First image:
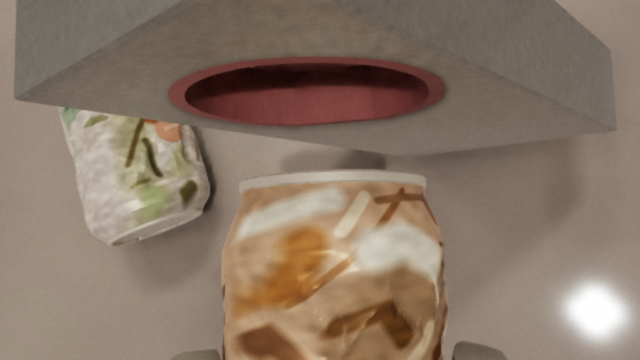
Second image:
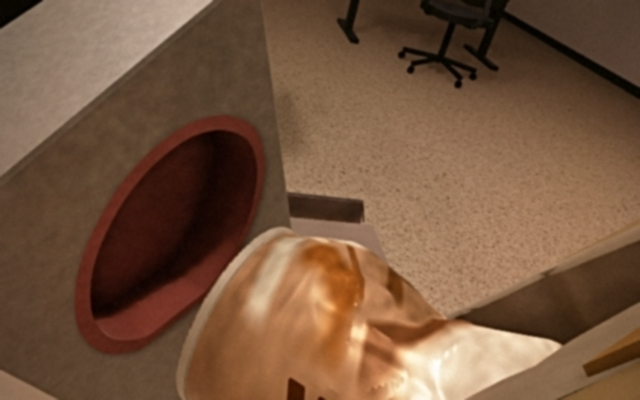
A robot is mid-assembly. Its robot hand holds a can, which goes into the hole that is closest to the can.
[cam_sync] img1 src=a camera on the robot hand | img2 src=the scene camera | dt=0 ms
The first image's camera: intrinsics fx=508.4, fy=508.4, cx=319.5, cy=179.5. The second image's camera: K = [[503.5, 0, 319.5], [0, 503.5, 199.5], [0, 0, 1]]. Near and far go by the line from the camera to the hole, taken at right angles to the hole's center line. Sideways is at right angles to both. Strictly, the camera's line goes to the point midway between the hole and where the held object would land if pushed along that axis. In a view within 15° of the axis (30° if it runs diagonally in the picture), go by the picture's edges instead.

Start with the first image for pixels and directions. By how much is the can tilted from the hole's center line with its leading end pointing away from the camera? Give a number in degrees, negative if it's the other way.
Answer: 1.4

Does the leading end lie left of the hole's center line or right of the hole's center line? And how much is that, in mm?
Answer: right, 6 mm

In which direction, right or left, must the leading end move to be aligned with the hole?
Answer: left

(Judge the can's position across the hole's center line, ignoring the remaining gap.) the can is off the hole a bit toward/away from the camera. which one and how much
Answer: away, 16 mm

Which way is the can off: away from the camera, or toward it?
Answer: away
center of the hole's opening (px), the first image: [308, 100]
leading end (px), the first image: [332, 181]
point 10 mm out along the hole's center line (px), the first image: [309, 137]
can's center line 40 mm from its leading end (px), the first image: [336, 318]
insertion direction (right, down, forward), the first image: [-0.03, -1.00, 0.09]
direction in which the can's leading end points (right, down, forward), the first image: [-0.03, -0.99, 0.11]
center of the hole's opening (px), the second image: [187, 236]
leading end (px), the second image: [242, 312]
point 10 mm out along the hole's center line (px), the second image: [215, 253]
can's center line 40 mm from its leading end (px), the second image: [365, 385]
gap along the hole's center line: 21 mm
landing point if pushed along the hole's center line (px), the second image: [186, 277]
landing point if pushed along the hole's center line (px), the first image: [330, 112]
